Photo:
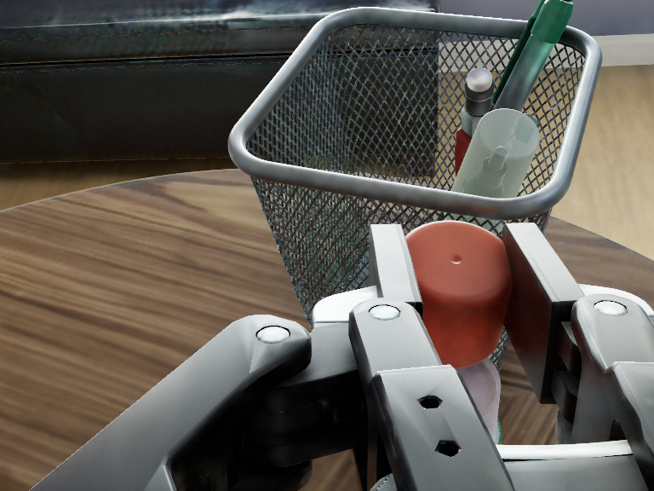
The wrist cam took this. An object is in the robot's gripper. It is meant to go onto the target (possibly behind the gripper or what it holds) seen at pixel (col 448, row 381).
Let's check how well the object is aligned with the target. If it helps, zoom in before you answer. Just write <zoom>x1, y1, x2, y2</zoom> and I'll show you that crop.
<zoom>310, 190, 600, 480</zoom>
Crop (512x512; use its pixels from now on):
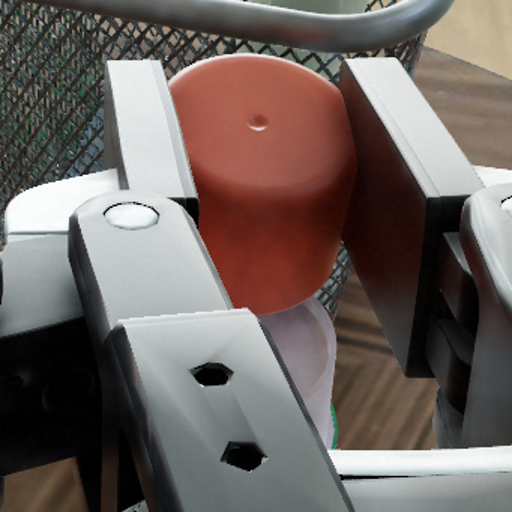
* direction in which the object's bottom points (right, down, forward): [-0.01, 0.70, 0.71]
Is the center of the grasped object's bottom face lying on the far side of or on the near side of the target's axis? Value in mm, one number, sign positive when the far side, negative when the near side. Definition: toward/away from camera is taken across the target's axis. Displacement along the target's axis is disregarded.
13
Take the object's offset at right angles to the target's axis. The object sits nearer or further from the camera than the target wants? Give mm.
Further, 13 mm.
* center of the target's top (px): [243, 338]
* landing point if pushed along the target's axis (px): [235, 260]
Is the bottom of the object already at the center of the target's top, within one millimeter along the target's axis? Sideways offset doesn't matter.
no
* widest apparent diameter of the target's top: 186 px
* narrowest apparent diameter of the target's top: 150 px
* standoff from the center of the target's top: 5 mm
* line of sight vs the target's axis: 36 degrees
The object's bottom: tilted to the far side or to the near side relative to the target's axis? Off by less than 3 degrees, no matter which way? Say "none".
none
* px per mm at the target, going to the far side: 6.5
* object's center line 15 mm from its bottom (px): [250, 158]
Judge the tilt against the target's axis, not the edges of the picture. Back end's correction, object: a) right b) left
b
